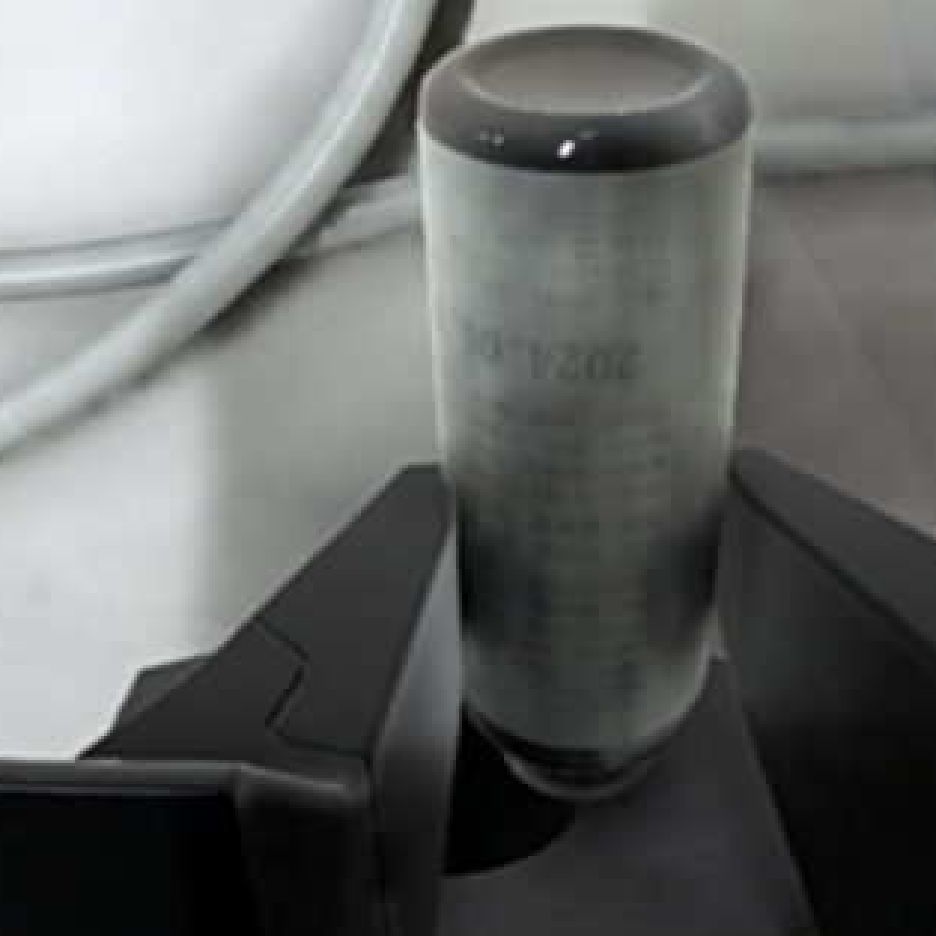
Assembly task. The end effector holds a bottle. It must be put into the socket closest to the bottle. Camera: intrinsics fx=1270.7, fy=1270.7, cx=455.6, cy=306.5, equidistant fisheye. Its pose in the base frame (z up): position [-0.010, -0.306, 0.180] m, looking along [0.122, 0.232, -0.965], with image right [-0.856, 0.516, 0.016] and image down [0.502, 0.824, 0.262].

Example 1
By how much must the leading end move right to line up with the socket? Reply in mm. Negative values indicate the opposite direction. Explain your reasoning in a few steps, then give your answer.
Leading end at (579, 737), socket at (438, 781)
Gap along the axis ≈ 2.2 mm
Pushed straight in, it lands at (579, 754)
Its miss has a component of 141.1 px right
Scale that way ≈ 9.96 px/mm
Offset = 141.1 / 9.96 = 14.2 mm
Answer: -14.2

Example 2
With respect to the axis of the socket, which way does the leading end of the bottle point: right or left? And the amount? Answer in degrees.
Right, 1°

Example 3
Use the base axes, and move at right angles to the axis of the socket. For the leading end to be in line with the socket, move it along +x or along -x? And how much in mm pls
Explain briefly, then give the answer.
Move right ≈ -14.2 mm, along [-0.87, 0.49, 0.05]
Move farther from the camera ≈ -4.5 mm, along [-0.04, 0.02, -1.00]
x: -14.2 × -0.87 + -4.5 × -0.04 = 12.5 mm
Answer: +x, 12.5 mm

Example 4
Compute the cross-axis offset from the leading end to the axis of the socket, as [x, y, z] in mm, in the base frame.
[12.5, -7.1, 3.8]

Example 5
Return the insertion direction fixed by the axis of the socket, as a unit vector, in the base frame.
[0.49, 0.87, 0.00]

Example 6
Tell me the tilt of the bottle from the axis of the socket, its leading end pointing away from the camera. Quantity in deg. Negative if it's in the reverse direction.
15

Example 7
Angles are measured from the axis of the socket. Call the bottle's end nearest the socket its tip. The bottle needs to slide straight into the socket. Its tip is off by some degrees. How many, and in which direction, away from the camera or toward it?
15 degrees, away from the camera.

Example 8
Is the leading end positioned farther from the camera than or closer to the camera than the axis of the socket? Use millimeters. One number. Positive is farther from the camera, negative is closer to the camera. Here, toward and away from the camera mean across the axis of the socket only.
4.5

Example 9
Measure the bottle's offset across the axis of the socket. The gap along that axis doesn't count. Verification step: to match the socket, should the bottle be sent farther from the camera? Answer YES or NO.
NO

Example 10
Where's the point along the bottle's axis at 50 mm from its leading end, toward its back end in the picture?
(586, 312)

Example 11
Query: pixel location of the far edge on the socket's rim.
(444, 702)

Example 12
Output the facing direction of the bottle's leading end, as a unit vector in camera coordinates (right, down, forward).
[0.05, 0.86, 0.51]

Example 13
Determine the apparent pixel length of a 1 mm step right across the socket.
10.1

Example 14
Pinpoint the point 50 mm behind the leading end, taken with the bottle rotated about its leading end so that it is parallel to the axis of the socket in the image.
(585, 252)

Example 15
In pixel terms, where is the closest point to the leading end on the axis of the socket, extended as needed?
(437, 764)
